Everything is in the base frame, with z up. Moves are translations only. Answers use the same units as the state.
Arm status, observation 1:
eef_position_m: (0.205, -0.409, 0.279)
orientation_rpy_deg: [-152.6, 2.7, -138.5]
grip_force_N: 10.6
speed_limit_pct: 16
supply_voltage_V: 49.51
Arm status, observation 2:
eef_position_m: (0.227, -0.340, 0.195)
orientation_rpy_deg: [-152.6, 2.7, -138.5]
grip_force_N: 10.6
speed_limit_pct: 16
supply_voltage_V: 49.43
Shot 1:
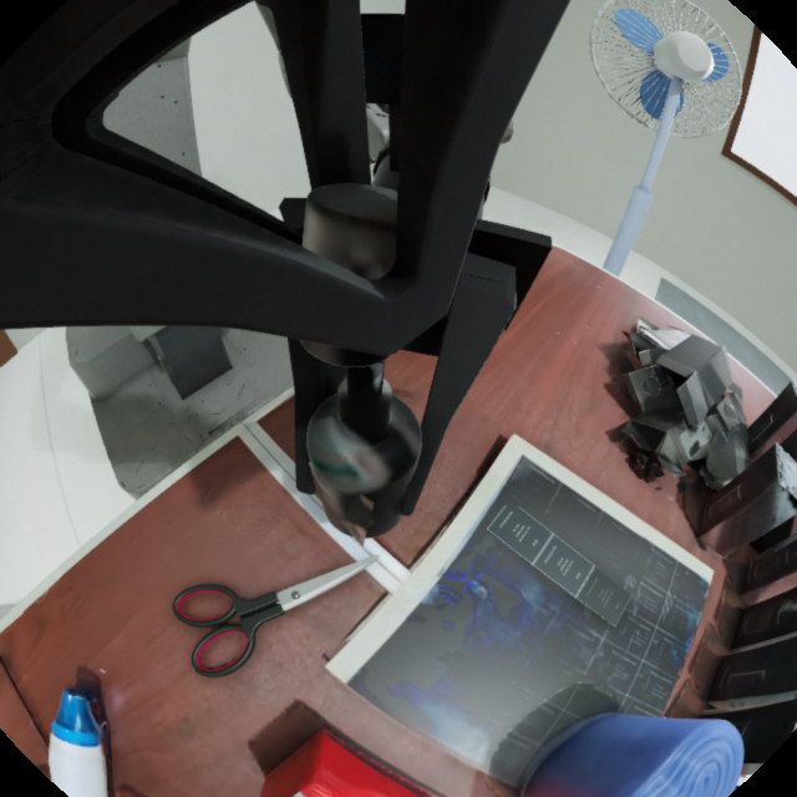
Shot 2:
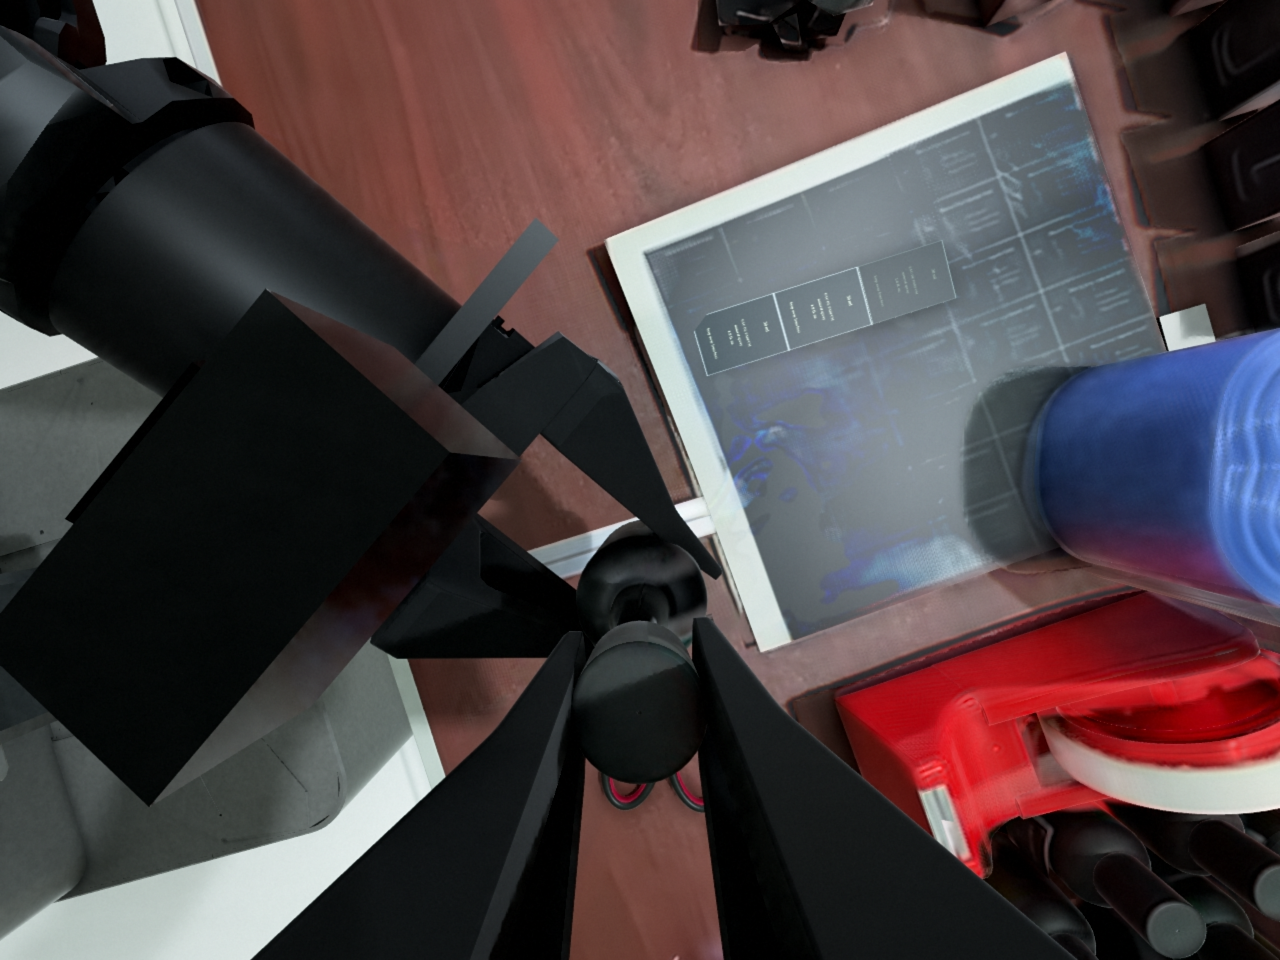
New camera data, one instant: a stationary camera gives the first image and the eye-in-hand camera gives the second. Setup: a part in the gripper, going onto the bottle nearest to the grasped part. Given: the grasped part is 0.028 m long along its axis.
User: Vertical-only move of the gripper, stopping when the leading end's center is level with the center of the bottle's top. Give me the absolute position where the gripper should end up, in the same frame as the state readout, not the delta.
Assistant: (0.227, -0.340, 0.184)

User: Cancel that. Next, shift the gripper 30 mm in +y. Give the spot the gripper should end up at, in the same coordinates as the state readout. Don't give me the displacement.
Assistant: (0.227, -0.310, 0.195)
